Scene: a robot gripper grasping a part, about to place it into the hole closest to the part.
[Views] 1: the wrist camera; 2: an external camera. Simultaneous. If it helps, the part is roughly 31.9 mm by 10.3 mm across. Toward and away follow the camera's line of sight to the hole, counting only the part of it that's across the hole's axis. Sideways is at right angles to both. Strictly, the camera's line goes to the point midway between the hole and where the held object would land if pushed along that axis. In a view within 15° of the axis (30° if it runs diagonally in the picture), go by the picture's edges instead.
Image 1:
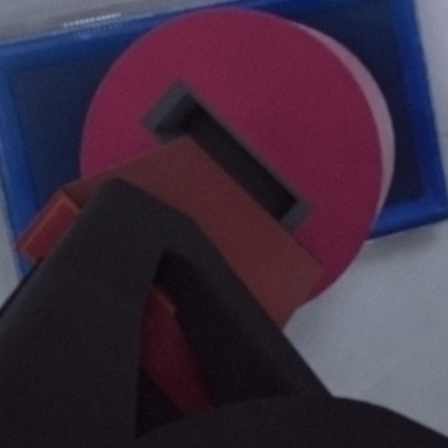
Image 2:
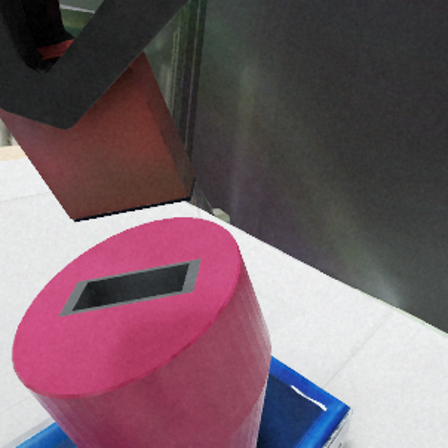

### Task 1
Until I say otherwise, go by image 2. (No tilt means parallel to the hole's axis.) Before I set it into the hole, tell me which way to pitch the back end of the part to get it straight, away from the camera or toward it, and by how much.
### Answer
Away from the camera by 5°
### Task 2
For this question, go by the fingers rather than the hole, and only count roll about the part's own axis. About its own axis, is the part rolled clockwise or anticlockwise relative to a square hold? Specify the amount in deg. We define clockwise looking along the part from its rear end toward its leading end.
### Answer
anticlockwise, 1°
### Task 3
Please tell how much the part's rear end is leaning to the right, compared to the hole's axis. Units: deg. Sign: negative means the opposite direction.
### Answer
-3
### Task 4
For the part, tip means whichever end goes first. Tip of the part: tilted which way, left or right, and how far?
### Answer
3° to the right
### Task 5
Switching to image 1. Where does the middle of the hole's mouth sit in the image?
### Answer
(224, 164)
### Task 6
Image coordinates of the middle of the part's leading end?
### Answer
(238, 219)
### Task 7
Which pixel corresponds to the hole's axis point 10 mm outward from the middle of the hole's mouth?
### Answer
(210, 169)
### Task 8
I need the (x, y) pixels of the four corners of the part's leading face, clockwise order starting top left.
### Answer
(191, 134), (326, 265), (287, 307), (155, 176)
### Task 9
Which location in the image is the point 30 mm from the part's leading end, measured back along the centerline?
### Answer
(168, 275)
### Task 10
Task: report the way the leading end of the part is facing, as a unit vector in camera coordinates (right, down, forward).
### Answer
[0.28, -0.04, 0.96]
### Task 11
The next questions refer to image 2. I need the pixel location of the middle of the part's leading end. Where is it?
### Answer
(137, 199)
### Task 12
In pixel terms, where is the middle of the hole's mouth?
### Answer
(132, 286)
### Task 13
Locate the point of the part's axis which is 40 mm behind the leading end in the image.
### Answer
(61, 62)
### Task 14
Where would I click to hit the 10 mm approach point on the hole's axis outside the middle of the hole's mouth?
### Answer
(119, 261)
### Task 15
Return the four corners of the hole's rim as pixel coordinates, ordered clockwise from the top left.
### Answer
(87, 282), (189, 263), (181, 290), (71, 311)
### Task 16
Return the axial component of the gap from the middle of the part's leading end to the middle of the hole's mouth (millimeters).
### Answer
27.8 mm
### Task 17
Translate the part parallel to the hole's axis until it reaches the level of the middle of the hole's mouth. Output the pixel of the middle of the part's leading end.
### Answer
(172, 273)
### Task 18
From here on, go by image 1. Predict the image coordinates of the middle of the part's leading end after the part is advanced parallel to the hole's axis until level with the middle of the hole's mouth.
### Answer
(272, 195)
